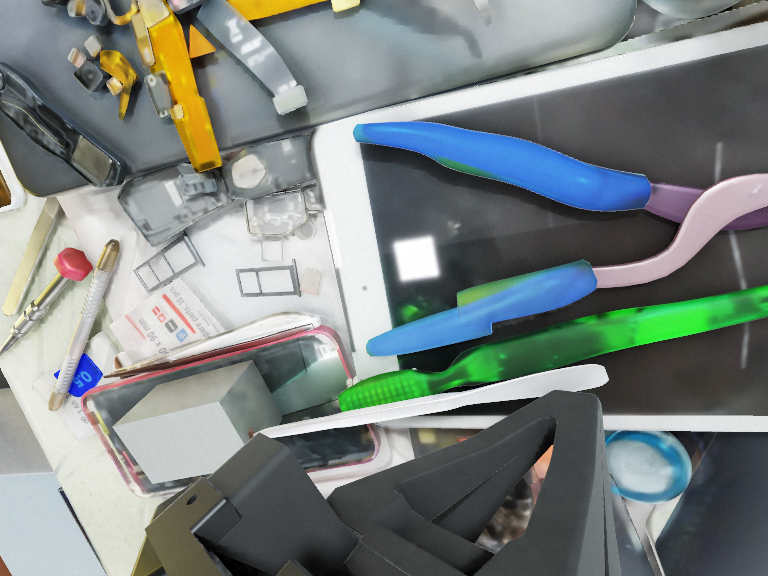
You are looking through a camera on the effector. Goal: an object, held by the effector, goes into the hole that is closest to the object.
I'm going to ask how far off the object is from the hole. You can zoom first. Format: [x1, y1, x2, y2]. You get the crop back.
[210, 390, 310, 490]
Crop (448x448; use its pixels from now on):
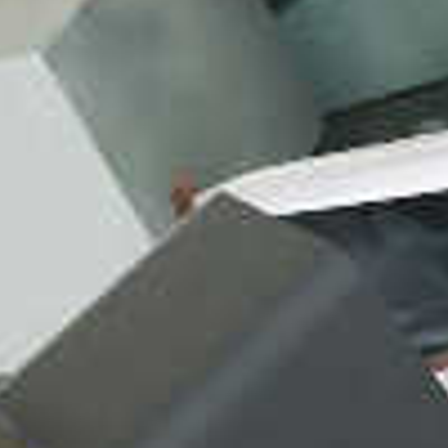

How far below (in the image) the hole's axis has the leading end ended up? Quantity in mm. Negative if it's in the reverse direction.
0

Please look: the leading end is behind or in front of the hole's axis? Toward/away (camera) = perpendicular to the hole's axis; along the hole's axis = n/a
in front

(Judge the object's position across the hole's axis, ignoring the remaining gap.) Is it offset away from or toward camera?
Toward

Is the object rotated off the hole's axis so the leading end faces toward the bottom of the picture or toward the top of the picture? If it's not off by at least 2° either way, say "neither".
neither

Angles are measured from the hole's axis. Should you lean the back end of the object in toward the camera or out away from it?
away

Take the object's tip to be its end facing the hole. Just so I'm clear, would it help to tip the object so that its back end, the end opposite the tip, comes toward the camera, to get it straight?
No
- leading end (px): (194, 205)
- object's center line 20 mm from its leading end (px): (338, 179)
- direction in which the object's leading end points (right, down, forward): [-0.84, 0.28, 0.46]
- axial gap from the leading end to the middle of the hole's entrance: 2 mm
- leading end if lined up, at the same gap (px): (210, 206)
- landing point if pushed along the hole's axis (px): (176, 208)
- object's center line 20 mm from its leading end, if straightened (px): (361, 171)
